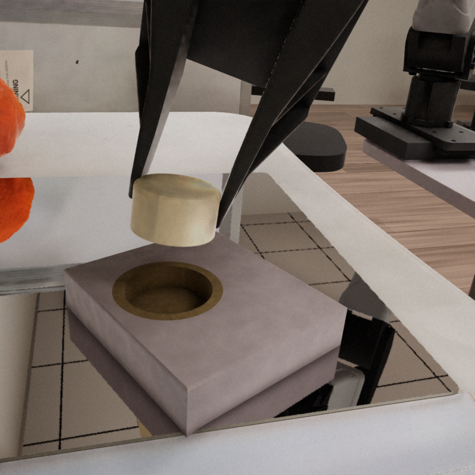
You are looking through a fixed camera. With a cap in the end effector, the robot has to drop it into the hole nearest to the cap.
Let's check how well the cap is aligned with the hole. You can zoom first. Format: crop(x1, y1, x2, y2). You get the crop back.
crop(110, 130, 290, 310)
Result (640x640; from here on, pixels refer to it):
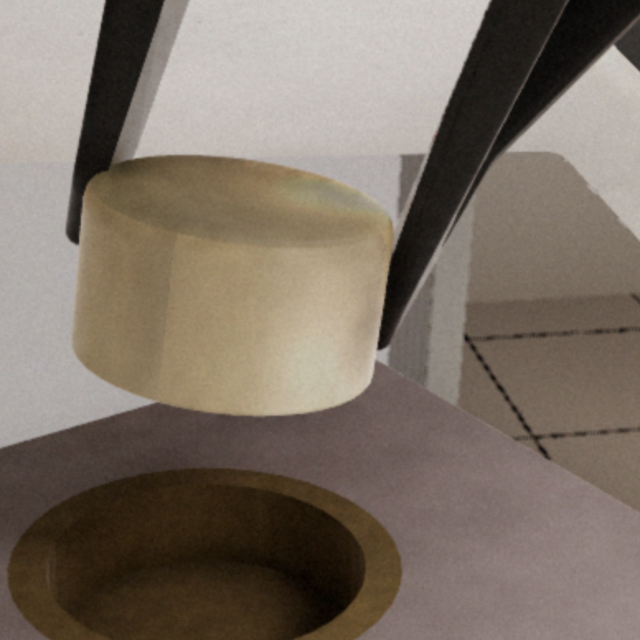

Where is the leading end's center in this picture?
(223, 357)

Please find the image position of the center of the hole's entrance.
(207, 562)

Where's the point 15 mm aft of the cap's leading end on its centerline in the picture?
(240, 213)

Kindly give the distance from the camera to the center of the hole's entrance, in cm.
19.1 cm

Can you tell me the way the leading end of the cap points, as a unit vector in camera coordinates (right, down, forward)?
[-0.16, 0.92, 0.35]

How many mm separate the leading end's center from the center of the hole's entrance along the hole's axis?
23.4 mm

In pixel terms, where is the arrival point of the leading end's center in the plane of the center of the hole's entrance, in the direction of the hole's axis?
(221, 556)

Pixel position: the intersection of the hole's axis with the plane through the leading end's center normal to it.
(208, 362)

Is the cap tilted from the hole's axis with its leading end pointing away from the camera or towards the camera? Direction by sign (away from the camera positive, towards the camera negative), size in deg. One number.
-4
